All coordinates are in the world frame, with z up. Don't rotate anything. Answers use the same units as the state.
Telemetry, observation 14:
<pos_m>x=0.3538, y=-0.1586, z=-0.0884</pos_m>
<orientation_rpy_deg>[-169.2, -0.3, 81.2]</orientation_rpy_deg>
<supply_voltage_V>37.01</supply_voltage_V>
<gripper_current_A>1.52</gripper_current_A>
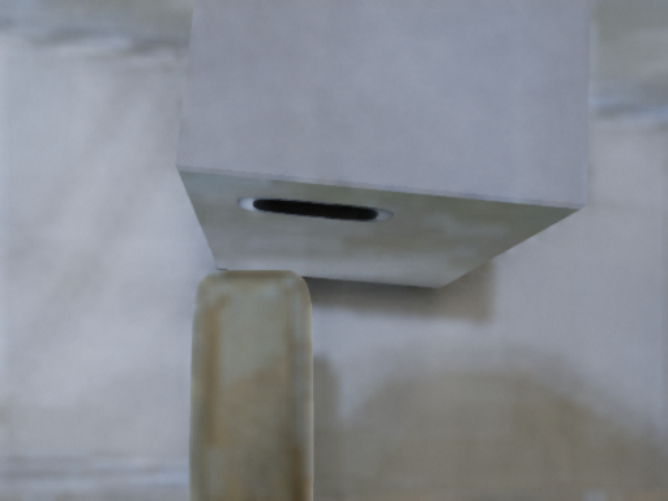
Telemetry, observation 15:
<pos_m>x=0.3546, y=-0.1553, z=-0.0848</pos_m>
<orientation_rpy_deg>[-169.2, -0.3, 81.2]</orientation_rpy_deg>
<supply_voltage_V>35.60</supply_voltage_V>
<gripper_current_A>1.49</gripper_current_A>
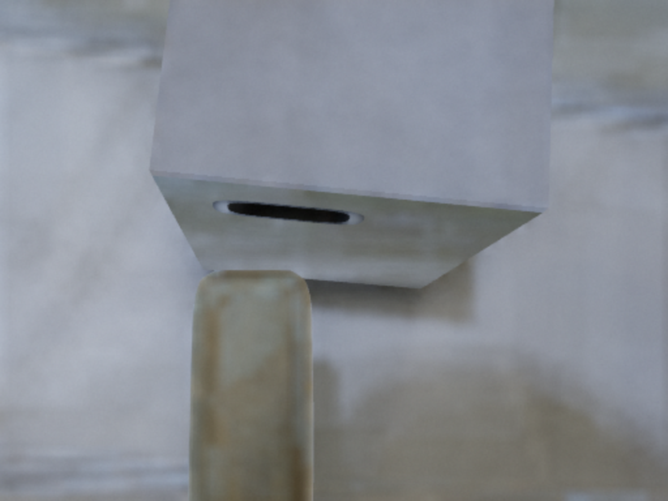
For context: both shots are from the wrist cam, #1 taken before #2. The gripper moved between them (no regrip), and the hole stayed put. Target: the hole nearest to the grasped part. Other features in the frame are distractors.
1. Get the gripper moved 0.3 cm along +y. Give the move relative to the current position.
x=0.0000, y=0.0030, z=0.0000

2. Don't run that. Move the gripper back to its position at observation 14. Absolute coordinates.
x=0.3538, y=-0.1586, z=-0.0884
